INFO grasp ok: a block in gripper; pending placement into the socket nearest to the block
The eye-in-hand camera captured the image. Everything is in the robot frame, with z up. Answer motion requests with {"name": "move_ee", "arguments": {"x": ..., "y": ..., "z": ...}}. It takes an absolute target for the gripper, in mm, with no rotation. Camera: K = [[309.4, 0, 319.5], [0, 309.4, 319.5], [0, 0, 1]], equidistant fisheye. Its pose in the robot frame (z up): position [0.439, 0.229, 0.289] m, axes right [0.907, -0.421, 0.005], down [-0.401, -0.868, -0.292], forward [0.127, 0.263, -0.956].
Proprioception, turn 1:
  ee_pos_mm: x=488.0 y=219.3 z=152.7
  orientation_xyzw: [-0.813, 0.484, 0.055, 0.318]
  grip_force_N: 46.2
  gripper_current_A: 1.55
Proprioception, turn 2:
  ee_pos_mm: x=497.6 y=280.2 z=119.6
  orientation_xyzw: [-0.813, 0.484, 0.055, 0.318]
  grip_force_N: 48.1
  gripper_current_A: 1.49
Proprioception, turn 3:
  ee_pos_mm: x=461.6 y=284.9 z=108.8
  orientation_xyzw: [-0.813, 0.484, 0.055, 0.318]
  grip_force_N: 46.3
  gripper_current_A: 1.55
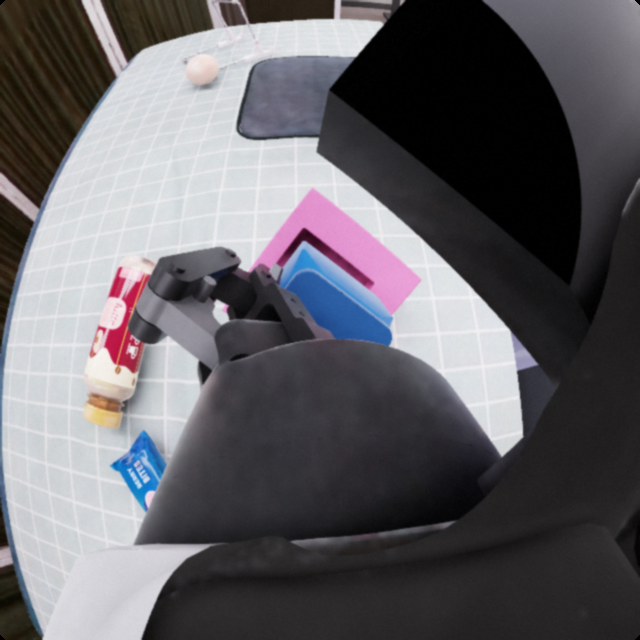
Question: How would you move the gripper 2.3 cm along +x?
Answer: {"name": "move_ee", "arguments": {"x": 484.6, "y": 284.9, "z": 108.8}}

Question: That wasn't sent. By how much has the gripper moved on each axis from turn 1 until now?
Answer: x=-26.4 y=65.6 z=-43.9

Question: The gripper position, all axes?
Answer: x=461.6 y=284.9 z=108.8
